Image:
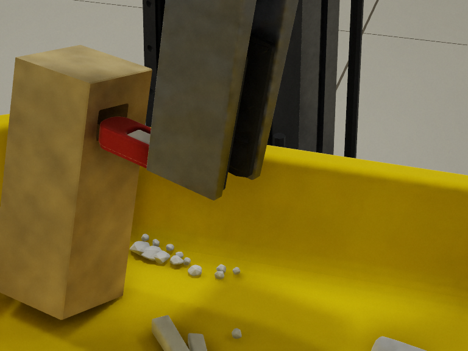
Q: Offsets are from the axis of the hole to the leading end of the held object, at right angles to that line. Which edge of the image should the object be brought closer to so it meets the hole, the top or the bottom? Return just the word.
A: top

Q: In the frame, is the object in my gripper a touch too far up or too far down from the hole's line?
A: down

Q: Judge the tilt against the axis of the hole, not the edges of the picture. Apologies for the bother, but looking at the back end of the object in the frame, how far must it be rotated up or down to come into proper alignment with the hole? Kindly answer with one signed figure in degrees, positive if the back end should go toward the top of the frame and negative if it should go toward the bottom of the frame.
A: +3°

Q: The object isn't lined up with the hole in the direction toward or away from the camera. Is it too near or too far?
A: Too near

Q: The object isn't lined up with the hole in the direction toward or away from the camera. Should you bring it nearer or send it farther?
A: Farther

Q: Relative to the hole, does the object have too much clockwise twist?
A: No.

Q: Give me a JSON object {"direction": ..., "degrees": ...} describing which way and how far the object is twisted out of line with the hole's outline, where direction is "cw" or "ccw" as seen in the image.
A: {"direction": "ccw", "degrees": 7}

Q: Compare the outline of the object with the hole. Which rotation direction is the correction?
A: Clockwise
